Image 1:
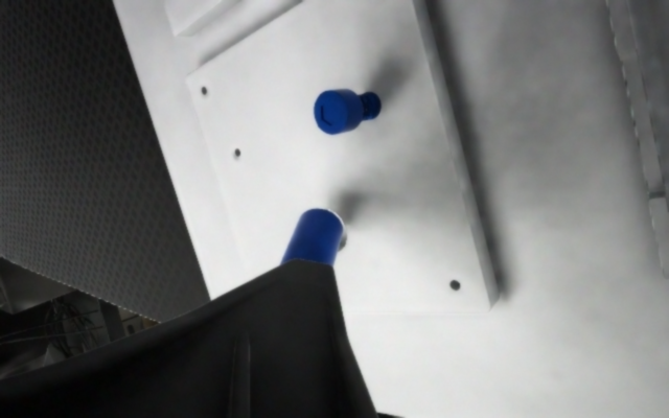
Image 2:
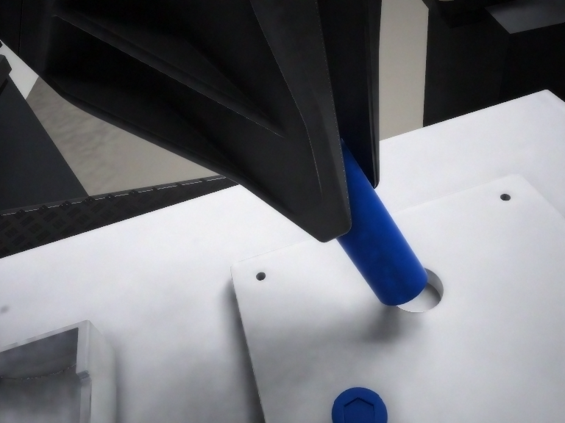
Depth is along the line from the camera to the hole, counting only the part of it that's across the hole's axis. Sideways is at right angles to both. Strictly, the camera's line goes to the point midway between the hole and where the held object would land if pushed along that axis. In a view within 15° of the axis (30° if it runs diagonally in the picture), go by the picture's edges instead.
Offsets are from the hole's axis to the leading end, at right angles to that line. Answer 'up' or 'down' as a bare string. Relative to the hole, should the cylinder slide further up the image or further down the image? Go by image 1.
down
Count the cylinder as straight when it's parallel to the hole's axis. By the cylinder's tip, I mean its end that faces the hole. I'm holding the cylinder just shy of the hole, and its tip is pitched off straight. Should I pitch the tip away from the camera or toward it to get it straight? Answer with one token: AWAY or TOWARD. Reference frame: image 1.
TOWARD
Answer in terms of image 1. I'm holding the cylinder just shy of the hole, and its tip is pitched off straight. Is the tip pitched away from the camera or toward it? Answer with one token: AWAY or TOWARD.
AWAY
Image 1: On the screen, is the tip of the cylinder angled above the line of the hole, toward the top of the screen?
Yes
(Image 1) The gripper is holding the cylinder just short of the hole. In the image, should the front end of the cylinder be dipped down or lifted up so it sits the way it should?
down
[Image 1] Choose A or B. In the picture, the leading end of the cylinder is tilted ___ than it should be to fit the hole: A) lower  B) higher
B
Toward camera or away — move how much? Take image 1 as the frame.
6.4 mm away from the camera.
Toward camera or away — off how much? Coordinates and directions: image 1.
6.4 mm toward the camera.
